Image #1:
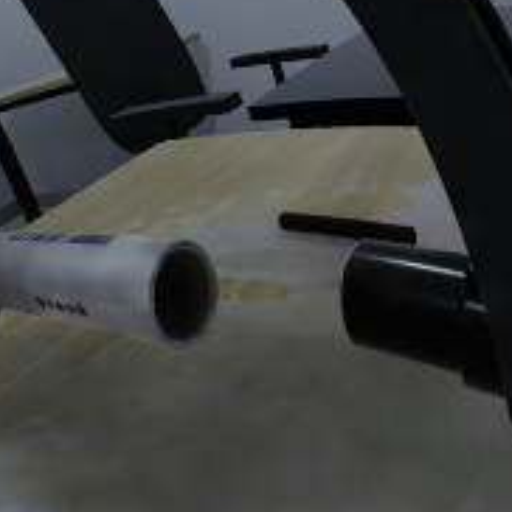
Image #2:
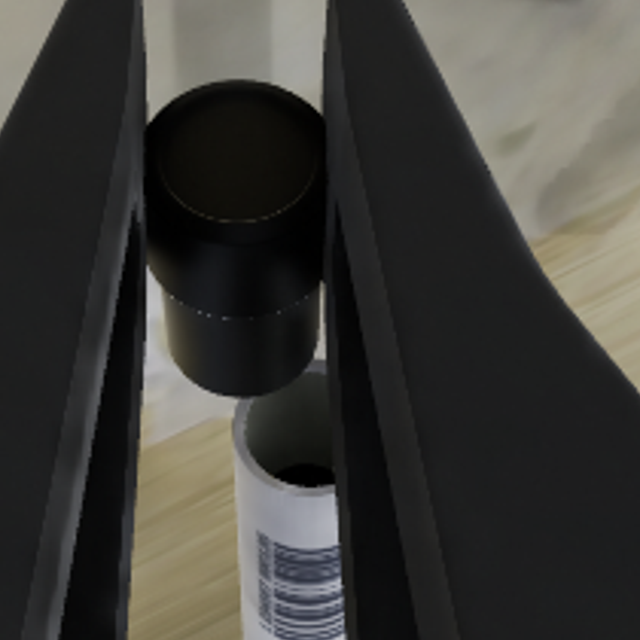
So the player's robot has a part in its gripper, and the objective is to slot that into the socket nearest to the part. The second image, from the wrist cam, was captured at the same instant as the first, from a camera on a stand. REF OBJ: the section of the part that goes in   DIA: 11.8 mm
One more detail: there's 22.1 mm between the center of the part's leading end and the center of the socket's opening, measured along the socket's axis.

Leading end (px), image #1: [361, 293]
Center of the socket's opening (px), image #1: [186, 295]
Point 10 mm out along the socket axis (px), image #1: [248, 307]
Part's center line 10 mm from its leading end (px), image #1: [442, 309]
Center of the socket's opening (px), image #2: [311, 425]
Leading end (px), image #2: [243, 334]
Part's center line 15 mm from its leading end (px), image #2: [239, 228]
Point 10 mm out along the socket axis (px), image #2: [312, 369]
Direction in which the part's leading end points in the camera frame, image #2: [-0.02, 0.53, 0.84]
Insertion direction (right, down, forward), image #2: [-0.01, 0.56, 0.83]
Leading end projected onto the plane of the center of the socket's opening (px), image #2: [247, 463]
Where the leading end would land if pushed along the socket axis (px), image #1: [213, 266]

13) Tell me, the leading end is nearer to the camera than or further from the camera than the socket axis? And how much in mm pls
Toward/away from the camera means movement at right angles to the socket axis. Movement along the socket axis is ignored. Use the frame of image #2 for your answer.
3.8 mm nearer

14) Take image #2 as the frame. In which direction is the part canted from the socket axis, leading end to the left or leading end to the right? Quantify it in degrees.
0.3° left

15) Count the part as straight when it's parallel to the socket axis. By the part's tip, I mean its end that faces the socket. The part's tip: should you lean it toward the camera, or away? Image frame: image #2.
toward

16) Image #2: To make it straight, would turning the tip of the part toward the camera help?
Yes

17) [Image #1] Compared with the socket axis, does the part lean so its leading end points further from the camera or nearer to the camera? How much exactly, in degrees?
0.5° further
